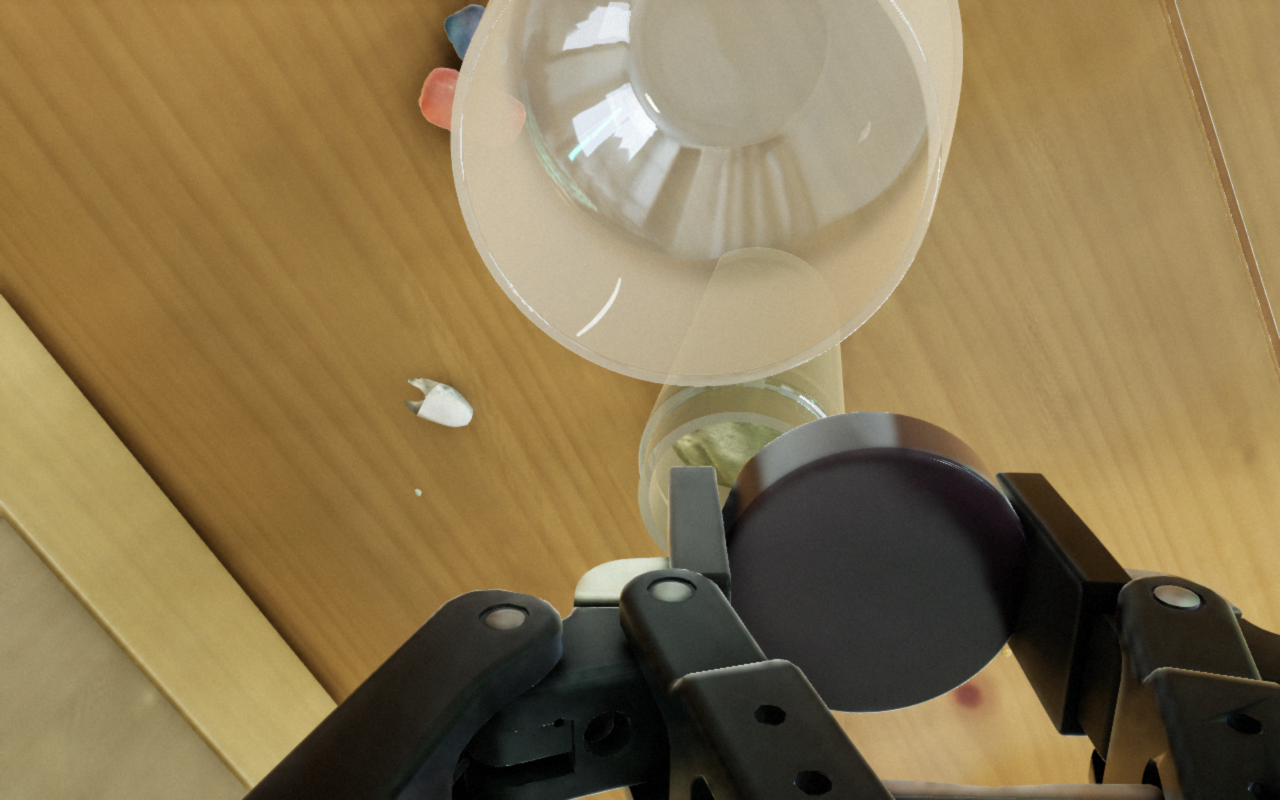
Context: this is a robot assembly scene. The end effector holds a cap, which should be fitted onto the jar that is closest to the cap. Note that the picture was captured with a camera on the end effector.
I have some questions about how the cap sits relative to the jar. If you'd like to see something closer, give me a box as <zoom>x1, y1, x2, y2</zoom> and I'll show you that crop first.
<zoom>520, 110, 1210, 800</zoom>
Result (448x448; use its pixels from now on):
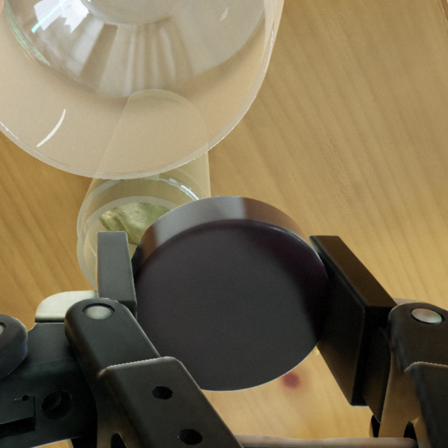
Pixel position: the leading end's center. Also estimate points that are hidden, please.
(219, 282)
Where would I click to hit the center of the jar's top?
(142, 254)
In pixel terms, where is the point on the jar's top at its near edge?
(141, 195)
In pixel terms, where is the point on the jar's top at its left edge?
(76, 252)
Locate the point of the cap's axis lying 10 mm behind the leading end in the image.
(227, 306)
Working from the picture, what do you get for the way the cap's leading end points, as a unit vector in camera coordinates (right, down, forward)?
[0.02, -0.41, 0.91]
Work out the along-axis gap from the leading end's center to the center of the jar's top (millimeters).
36 mm
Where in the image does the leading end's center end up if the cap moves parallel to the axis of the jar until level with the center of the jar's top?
(213, 206)
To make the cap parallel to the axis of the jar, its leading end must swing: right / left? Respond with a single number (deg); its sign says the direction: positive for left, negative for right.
-7
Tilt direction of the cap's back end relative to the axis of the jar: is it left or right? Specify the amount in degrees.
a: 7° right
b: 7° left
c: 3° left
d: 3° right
a
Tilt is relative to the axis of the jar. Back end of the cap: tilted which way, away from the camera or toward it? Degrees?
Toward the camera, 3°
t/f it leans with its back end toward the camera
true
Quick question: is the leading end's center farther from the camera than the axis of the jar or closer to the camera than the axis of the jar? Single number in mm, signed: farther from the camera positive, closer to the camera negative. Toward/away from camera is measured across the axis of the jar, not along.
-16
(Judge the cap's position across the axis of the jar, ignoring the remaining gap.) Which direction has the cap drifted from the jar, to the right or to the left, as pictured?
It has drifted to the right.
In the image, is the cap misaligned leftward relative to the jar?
No
